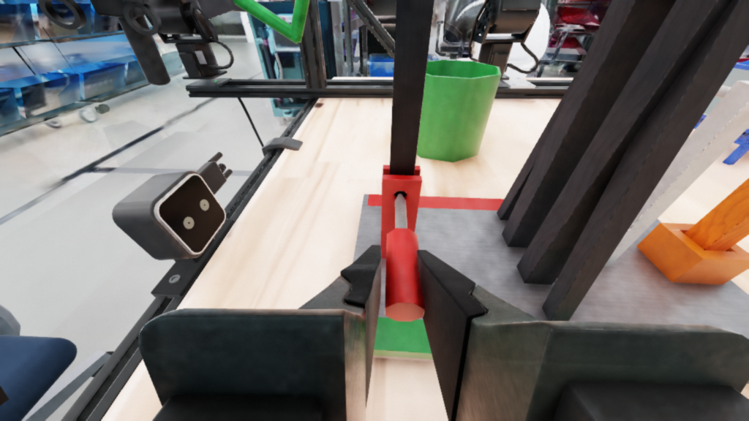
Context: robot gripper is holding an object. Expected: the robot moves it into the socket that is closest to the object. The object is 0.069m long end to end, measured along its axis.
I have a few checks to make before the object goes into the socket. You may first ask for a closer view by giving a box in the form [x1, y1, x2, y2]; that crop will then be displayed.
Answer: [350, 150, 450, 250]
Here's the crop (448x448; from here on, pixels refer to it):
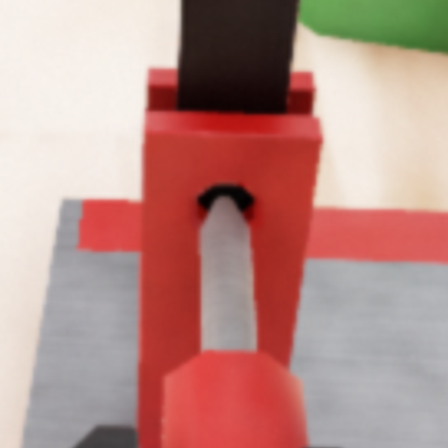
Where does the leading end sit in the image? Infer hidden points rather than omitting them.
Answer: (223, 203)
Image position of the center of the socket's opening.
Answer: (226, 211)
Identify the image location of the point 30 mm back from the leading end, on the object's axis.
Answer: (230, 375)
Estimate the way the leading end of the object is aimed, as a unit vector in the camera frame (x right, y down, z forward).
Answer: [0.05, -0.66, 0.75]
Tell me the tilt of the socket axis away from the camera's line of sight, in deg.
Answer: 37 degrees
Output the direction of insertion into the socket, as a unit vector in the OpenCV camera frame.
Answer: [0.06, -0.65, 0.76]
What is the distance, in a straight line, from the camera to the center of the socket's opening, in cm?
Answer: 14.4 cm
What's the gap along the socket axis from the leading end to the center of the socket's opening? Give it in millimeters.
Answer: 1.6 mm
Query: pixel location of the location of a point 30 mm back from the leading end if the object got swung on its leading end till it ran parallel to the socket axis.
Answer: (227, 372)
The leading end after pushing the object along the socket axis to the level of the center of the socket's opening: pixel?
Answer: (223, 195)
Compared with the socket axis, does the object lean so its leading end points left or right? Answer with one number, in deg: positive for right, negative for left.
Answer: -1
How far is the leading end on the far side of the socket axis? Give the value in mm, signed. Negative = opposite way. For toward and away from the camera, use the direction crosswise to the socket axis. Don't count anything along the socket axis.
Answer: -2.6
